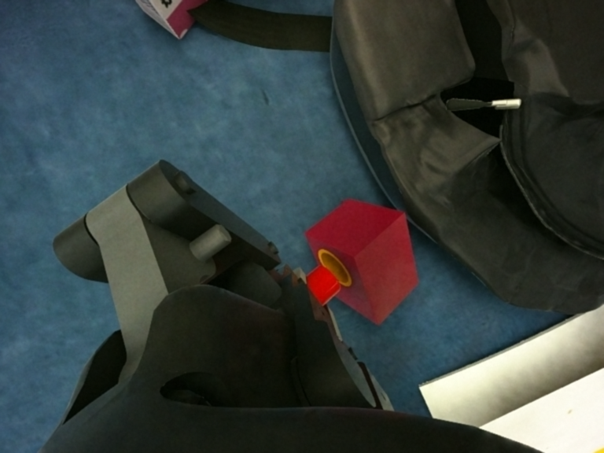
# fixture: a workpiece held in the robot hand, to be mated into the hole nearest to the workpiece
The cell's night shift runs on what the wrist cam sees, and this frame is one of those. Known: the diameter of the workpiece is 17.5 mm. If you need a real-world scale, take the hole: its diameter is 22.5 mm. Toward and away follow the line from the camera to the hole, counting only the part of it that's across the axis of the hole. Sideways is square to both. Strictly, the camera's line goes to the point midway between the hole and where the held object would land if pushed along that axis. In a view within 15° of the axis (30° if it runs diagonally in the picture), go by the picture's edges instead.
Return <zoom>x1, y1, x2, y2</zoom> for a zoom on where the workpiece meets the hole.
<zoom>300, 210, 400, 310</zoom>
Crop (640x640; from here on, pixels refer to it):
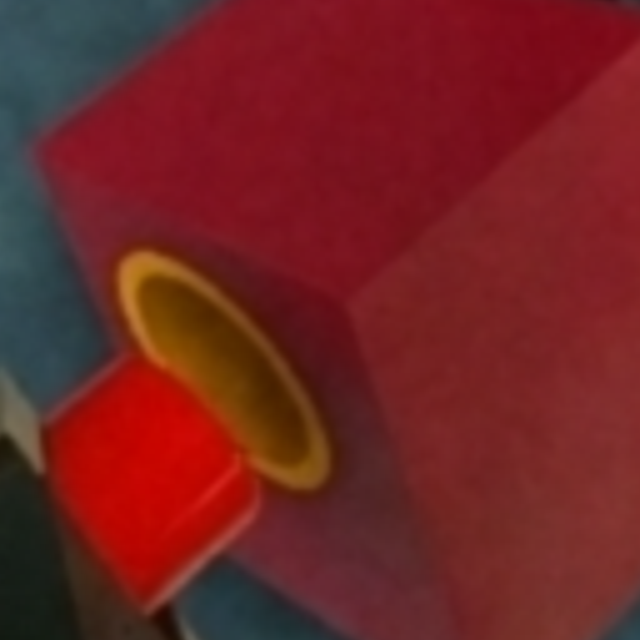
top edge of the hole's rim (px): [140, 279]
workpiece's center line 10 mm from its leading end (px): [105, 507]
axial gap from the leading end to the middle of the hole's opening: 9.7 mm
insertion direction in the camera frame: [0.75, -0.56, 0.36]
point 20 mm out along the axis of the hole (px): [63, 509]
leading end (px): [190, 431]
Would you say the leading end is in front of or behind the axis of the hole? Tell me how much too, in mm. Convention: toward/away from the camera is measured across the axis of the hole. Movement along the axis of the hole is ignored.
in front, 10.5 mm
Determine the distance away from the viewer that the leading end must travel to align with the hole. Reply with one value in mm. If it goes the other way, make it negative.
10.5
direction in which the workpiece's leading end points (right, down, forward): [0.75, -0.57, 0.34]
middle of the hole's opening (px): [219, 371]
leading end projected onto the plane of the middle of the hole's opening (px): [268, 362]
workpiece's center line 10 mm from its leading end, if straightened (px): [106, 506]
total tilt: 1°
